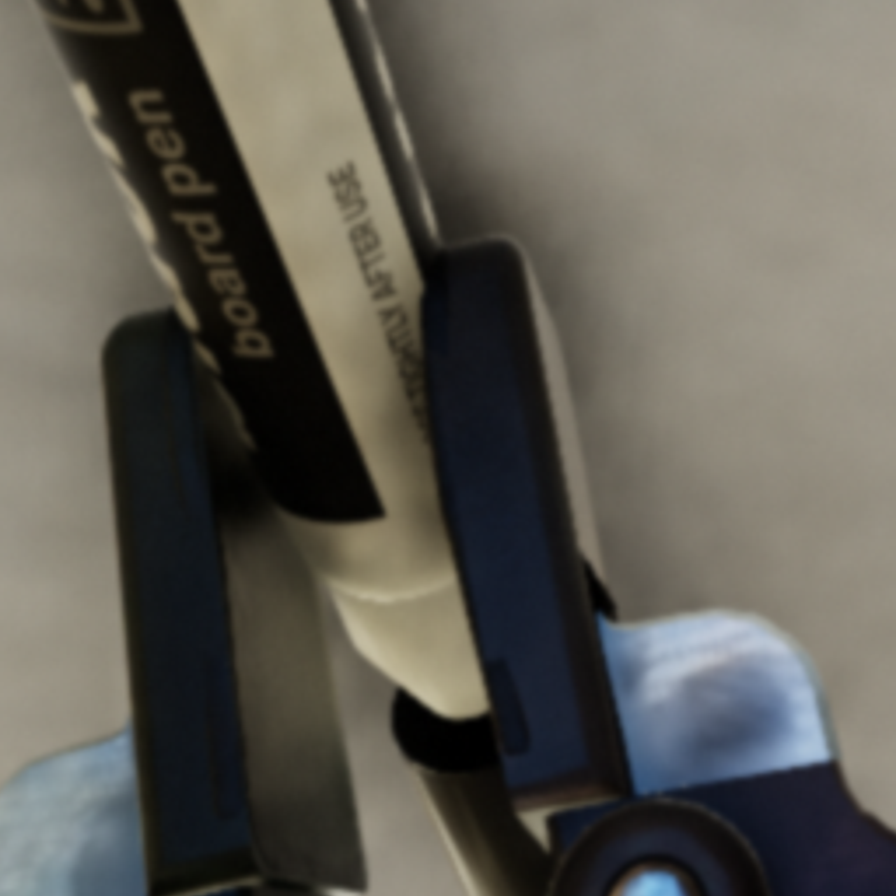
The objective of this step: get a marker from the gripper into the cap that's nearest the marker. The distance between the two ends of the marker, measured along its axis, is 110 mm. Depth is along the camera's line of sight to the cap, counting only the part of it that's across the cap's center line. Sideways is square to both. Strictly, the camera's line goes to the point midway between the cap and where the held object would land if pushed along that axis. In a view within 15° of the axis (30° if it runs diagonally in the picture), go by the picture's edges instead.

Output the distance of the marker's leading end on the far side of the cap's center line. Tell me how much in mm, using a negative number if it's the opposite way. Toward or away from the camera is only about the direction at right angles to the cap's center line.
-0.5

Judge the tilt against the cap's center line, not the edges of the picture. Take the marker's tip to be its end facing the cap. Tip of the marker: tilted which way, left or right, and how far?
4.9° to the left

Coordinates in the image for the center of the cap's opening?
(476, 699)

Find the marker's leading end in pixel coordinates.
(469, 677)

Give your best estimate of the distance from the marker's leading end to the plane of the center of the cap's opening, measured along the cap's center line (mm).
3.4 mm

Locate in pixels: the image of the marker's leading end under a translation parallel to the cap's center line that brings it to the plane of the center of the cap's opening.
(482, 701)

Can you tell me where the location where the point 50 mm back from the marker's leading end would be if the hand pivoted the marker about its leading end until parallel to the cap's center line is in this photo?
(212, 215)

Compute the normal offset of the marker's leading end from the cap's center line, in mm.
0.6 mm
